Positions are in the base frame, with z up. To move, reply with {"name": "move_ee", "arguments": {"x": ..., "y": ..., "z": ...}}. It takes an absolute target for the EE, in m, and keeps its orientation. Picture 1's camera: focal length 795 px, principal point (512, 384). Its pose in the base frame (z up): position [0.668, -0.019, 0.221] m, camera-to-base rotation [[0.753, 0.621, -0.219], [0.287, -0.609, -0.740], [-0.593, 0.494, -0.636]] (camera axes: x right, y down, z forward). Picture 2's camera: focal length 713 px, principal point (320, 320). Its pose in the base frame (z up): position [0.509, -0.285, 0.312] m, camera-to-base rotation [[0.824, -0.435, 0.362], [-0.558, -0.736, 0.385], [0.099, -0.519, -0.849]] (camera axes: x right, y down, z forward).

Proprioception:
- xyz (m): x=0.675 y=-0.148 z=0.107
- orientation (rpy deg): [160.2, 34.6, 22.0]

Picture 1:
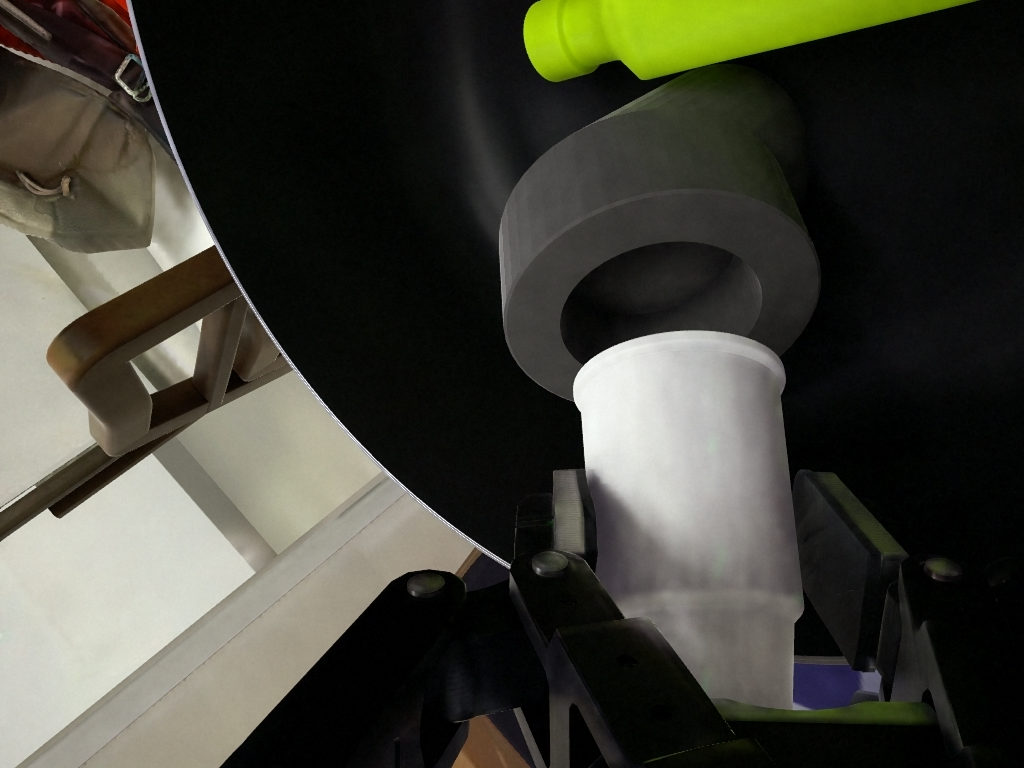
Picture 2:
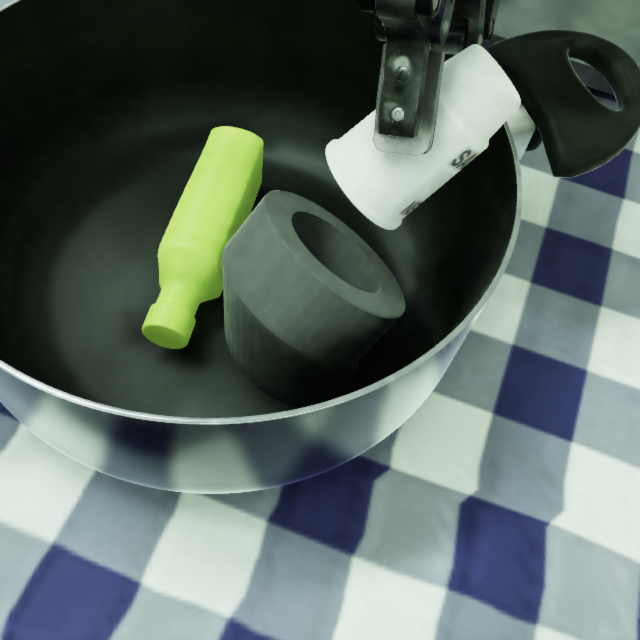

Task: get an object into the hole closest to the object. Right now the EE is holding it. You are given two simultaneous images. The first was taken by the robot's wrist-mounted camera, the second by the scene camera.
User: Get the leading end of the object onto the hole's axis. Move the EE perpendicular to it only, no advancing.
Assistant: {"name": "move_ee", "arguments": {"x": 0.679, "y": -0.157, "z": 0.104}}
